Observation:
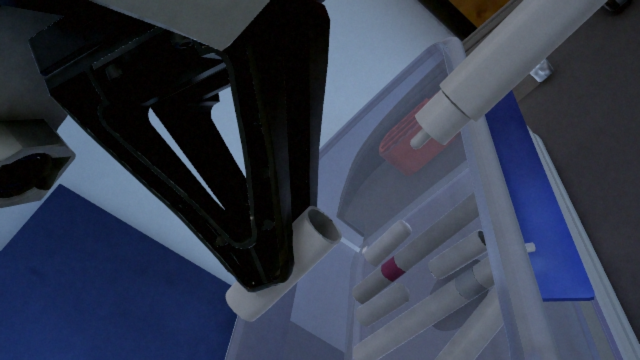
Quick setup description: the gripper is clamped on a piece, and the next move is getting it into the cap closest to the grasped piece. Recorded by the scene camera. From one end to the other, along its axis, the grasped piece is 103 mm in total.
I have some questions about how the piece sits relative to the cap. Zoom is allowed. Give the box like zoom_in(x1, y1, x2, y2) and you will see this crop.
zoom_in(290, 0, 620, 330)
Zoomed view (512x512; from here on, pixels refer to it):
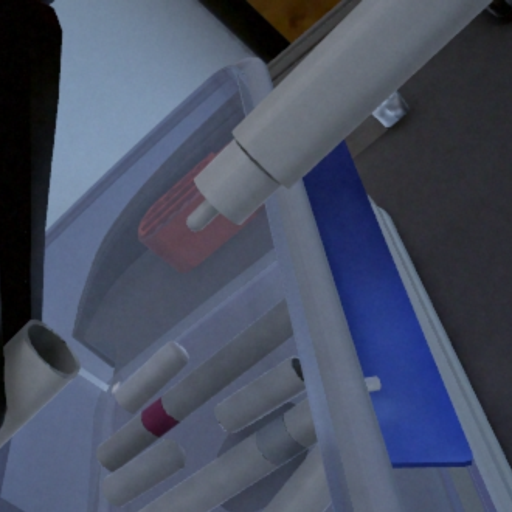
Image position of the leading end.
(189, 228)
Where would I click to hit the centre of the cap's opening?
(51, 348)
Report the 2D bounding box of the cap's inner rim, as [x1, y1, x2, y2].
[27, 324, 75, 373]
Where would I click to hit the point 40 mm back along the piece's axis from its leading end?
(387, 36)
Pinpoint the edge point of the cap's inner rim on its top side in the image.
(29, 325)
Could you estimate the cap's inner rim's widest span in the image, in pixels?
63 px
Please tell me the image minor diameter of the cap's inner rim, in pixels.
27 px
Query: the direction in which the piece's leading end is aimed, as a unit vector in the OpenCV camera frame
[-0.64, 0.66, 0.39]
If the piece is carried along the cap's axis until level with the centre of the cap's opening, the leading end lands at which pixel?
(60, 352)
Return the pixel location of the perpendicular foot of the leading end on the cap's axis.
(181, 222)
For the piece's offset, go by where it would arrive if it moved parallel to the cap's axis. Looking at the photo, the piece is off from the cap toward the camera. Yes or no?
No
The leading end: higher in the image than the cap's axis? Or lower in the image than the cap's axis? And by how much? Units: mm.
Lower, 1.6 mm
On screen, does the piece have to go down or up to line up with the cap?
Up
